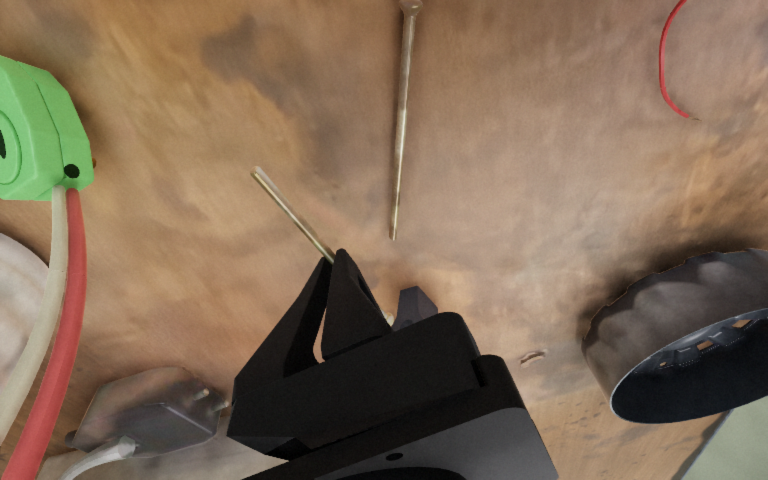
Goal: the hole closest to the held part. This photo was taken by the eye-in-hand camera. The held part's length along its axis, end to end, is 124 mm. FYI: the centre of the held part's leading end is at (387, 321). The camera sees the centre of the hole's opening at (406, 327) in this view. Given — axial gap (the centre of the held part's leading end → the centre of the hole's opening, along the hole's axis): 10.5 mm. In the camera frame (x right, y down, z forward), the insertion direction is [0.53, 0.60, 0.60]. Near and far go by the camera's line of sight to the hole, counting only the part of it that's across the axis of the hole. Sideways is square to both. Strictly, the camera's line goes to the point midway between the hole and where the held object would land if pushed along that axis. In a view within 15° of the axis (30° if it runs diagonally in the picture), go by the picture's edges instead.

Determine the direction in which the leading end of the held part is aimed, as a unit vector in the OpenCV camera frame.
[0.38, 0.57, 0.73]

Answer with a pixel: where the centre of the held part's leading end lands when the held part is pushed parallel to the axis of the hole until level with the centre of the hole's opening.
(397, 329)

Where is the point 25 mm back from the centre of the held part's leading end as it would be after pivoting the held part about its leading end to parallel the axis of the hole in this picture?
(363, 298)

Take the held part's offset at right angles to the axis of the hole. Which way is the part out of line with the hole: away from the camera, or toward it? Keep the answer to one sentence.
It is out of line away from the camera.

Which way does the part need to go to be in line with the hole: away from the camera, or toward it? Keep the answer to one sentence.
It needs to go toward the camera.

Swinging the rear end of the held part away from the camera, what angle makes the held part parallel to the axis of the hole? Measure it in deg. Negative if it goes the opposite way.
11

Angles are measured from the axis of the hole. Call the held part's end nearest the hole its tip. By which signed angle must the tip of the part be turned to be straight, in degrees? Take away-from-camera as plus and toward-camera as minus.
-11°

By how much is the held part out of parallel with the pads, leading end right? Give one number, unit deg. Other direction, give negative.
-1

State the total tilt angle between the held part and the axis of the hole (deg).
12
